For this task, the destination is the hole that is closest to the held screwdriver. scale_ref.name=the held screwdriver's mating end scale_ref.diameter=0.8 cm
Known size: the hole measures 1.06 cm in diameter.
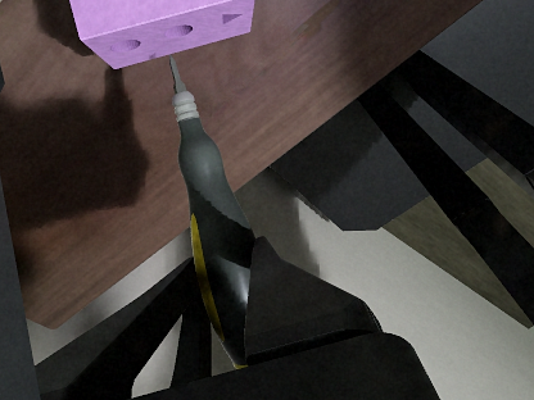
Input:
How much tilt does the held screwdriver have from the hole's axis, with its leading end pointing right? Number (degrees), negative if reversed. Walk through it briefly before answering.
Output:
Leading end at (170, 54)
50 mm back along its center line: (208, 190)
If it were straight, that would be at (209, 190)
The difference has a component of 0.8 px left
At about 2.94 px/mm, that's 0.8 / 2.94 = 0.3 mm
Its rear end leans asin(0.3 / 50) = 0° that way
=> 0

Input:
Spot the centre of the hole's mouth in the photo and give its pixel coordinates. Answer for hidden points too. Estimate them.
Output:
(178, 31)

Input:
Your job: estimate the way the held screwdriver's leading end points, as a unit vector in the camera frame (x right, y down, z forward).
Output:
[-0.29, -0.95, 0.11]

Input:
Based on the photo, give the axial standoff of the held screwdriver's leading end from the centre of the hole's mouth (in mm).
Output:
6.6
